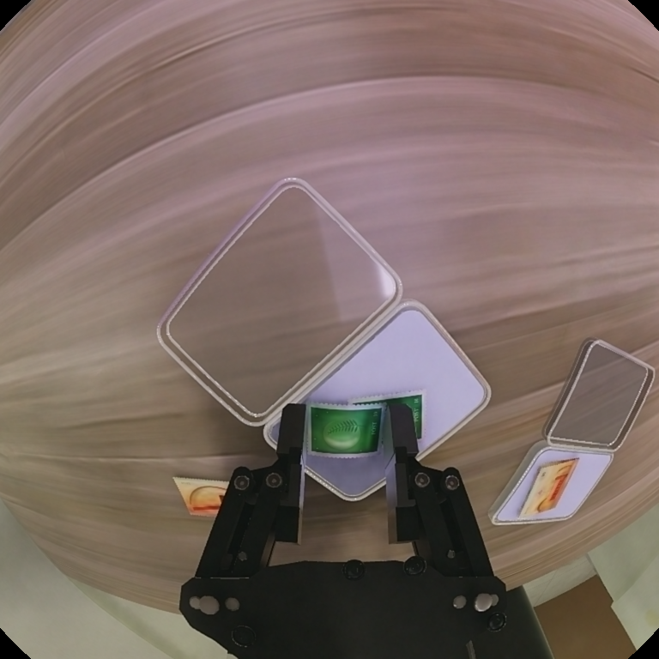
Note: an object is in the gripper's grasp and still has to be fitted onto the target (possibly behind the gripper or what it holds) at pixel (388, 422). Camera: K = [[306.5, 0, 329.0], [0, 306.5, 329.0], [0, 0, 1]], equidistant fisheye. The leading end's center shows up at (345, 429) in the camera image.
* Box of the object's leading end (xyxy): [306, 400, 386, 454]
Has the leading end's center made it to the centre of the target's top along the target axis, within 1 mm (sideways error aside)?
Yes
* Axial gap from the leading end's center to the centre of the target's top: 0.0001 m
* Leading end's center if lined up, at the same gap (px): (388, 422)
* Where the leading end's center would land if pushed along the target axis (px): (345, 429)
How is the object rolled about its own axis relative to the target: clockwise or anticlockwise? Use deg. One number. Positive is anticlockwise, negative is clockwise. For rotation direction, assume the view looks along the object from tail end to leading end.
-8
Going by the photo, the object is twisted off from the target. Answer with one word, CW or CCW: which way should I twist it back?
CCW
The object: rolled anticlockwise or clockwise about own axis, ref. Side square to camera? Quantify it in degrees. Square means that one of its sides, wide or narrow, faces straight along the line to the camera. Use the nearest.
4° clockwise
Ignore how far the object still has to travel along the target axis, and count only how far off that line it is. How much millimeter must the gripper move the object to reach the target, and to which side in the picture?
17.0 mm to the right
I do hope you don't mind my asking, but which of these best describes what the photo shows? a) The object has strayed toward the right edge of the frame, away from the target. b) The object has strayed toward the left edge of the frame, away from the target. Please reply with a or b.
b
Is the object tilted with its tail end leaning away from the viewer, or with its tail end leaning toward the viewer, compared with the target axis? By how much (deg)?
0°
